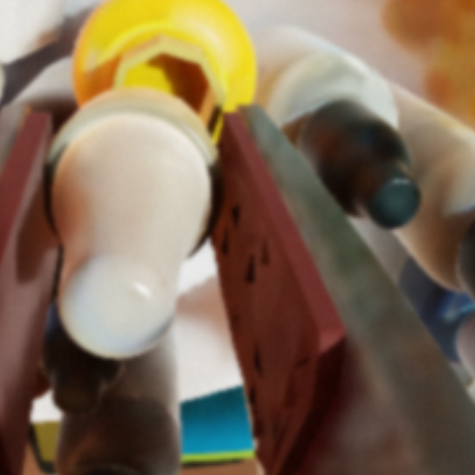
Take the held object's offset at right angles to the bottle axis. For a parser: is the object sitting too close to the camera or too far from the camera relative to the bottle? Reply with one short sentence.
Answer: It is too far from the camera.
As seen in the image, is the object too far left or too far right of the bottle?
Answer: Too far left
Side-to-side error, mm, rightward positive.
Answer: -4.2 mm
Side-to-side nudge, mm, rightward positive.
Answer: 4.2 mm
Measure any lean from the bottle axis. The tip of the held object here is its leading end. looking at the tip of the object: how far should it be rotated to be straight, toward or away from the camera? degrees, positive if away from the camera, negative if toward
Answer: -9°
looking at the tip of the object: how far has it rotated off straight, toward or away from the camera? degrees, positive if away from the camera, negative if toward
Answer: +9°
